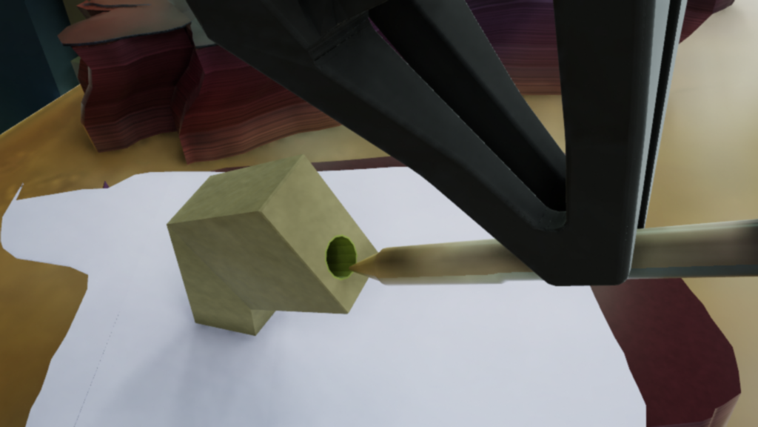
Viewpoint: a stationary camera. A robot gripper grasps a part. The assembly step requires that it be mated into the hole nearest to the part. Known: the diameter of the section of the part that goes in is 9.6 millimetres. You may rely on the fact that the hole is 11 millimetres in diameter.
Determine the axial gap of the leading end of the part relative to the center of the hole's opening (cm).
0.07
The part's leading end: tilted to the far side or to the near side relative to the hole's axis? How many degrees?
0.7 degrees to the far side
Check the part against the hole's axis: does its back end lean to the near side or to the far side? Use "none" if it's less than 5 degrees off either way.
none
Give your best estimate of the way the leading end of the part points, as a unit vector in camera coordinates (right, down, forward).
[-0.74, 0.10, 0.67]
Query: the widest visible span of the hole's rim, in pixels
41
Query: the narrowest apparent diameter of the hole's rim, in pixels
29
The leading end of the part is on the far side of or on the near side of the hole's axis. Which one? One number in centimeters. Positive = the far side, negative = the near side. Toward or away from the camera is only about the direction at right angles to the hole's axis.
0.24
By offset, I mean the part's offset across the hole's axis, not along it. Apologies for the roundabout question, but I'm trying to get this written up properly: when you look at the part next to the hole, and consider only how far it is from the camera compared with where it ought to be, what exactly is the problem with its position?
It's too far from the camera
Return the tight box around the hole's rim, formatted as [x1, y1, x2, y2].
[326, 236, 355, 277]
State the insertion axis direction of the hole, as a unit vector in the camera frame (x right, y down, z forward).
[-0.75, 0.08, 0.66]
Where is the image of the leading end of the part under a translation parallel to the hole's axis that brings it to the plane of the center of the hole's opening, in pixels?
(348, 268)
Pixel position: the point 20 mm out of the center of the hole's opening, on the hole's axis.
(400, 254)
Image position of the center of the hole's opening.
(341, 257)
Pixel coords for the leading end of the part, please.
(350, 268)
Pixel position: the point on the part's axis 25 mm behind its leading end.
(425, 264)
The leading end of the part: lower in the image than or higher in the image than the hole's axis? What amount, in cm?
0.30 cm lower
